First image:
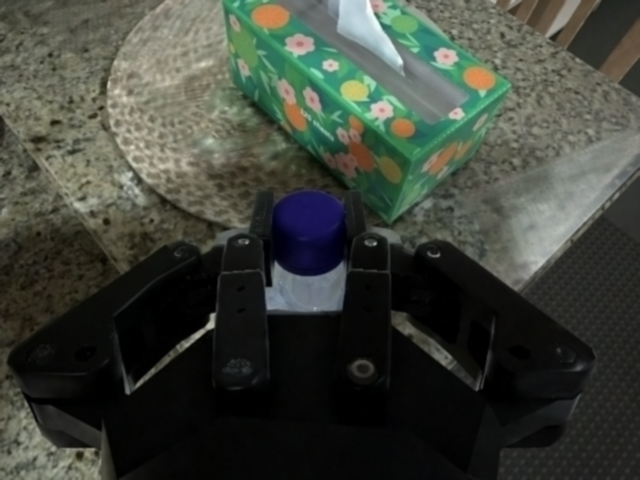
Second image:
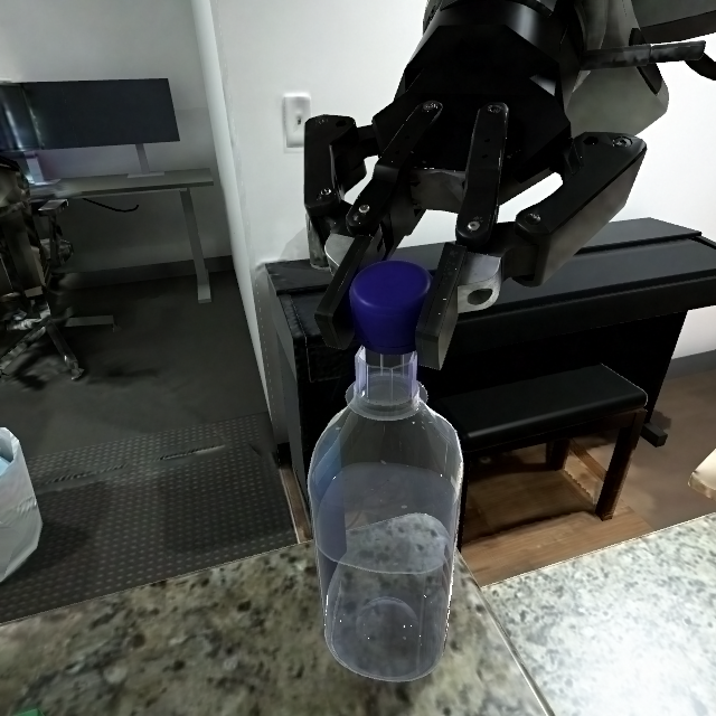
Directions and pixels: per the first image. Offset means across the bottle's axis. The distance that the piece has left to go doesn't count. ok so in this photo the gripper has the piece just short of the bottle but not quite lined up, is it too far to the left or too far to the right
too far to the left

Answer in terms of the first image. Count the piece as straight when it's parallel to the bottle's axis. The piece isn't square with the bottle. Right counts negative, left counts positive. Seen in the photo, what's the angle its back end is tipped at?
5°

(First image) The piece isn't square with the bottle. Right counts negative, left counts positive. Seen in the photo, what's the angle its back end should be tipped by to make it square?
-5°

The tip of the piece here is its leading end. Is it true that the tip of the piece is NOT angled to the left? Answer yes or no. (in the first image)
yes

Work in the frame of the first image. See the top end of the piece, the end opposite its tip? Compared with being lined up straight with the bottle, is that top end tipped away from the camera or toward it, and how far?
Away from the camera, 17 degrees.

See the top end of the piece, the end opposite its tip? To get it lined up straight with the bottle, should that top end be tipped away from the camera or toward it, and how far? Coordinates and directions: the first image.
Toward the camera, 17 degrees.

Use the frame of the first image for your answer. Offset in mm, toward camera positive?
-1 mm
